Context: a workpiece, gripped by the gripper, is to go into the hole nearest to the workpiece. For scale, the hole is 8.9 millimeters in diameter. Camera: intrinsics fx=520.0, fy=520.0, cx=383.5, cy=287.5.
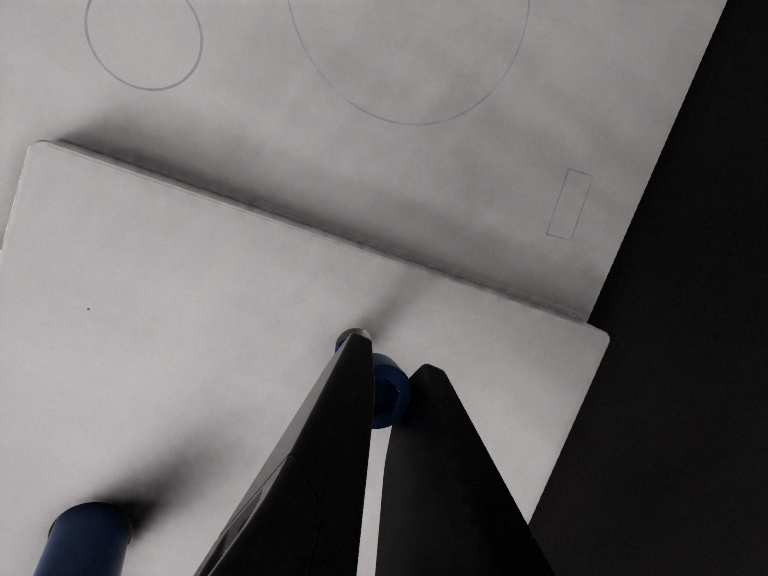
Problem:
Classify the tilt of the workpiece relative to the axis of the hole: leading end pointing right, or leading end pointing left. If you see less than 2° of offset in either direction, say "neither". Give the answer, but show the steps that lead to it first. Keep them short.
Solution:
Leading end at (350, 353)
20 mm back along its center line: (370, 381)
If it were straight, that would be at (375, 389)
The difference has a component of 5.1 px left
At about 4.79 px/mm, that's 5.1 / 4.79 = 1.1 mm
Its rear end leans asin(1.1 / 20) = 3° that way, so its leading end points right
Final answer: Right
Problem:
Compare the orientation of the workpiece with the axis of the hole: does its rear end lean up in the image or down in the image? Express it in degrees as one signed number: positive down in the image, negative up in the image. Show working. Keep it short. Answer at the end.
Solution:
Leading end at (350, 353)
20 mm back along its center line: (370, 381)
If it were straight, that would be at (375, 389)
The difference has a component of 8.2 px up in the image
At about 4.54 px/mm, that's 8.2 / 4.54 = 1.8 mm
Its rear end leans asin(1.8 / 20) = 5° that way, so its leading end points down in the image
Final answer: -5
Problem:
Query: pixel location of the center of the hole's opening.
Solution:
(354, 346)
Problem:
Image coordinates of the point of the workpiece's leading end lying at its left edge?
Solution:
(333, 355)
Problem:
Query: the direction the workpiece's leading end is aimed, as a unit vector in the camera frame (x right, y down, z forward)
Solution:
[-0.26, -0.16, 0.95]
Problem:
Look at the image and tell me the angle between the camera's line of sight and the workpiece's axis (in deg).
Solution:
20°
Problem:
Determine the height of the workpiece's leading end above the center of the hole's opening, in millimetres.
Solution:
3.1 mm
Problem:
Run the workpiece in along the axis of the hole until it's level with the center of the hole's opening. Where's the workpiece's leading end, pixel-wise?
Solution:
(347, 348)
